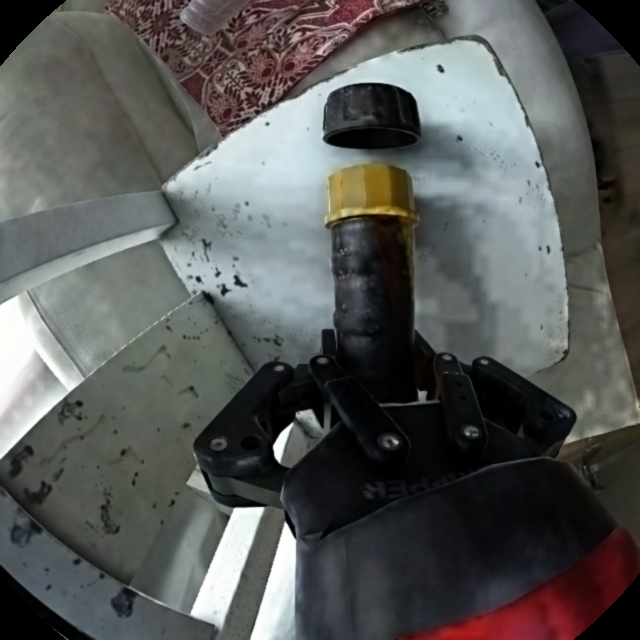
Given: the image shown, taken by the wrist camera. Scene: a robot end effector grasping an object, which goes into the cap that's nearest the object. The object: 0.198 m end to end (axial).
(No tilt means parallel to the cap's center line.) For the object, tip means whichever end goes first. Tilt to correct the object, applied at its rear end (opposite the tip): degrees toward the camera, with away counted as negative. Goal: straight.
-15.3°

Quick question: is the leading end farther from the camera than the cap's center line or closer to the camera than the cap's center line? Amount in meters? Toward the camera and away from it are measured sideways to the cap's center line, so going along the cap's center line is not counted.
Unclear from this view: somewhere between 0.002 m closer and 0.009 m farther. I'd look again from closer, or from another side.

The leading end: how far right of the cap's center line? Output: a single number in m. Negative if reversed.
-0.003
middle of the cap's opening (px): [372, 139]
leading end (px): [369, 180]
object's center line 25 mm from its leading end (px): [372, 223]
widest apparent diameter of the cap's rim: 90 px
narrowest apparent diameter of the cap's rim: 21 px
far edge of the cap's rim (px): [372, 148]
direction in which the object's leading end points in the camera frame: [-0.04, -0.99, -0.12]
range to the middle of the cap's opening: 15.8 cm
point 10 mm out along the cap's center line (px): [373, 157]
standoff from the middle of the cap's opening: 0.022 m
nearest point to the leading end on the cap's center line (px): [374, 179]
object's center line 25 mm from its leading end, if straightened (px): [370, 224]
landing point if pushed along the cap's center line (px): [367, 142]
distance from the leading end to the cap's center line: 0.006 m
